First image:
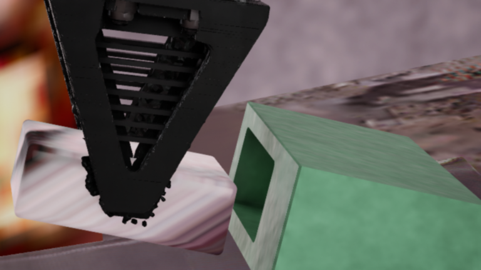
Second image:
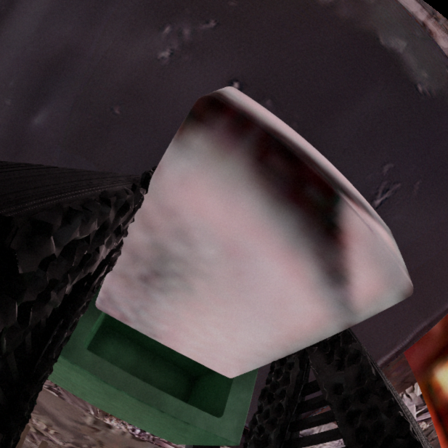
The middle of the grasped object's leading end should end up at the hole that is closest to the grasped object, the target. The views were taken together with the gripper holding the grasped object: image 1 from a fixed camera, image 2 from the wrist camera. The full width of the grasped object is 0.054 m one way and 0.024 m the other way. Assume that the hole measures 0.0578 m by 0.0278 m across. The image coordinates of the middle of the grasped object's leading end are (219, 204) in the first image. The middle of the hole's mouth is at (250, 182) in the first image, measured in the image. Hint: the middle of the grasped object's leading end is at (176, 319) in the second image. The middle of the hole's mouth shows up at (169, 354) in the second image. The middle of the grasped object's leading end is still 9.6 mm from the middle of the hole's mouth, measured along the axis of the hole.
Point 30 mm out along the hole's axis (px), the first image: (164, 164)
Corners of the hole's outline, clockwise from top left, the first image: (247, 125), (275, 162), (254, 244), (228, 200)
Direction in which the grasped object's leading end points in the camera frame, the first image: [0.96, 0.20, 0.18]
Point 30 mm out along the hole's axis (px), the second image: (211, 324)
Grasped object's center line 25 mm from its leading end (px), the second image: (215, 284)
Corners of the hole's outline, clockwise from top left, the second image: (118, 286), (239, 358), (221, 419), (81, 346)
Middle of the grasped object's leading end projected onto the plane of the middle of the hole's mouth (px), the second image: (166, 329)
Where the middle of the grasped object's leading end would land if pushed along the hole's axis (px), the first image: (246, 210)
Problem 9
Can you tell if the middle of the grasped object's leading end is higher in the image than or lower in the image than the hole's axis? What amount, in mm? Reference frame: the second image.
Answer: 10 mm higher
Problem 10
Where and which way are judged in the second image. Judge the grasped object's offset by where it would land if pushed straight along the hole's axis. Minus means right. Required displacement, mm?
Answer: -2 mm
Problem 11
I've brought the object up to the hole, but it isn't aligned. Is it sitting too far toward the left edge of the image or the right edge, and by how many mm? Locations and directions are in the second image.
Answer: The left edge, 2 mm
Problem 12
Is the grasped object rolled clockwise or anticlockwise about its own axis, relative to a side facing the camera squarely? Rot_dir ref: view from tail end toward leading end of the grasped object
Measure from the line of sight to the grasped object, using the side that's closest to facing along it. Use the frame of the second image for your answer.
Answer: Anticlockwise
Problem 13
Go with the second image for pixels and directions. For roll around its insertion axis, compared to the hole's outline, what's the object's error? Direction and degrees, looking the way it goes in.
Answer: Counterclockwise 3°
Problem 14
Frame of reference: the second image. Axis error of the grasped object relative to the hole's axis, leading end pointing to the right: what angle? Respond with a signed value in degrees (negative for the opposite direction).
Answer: -1
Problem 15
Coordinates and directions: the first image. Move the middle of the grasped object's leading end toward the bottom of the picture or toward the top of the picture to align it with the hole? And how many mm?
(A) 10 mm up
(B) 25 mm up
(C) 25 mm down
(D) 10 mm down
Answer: A
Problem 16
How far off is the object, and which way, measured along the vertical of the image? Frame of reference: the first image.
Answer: 10 mm toward the bottom
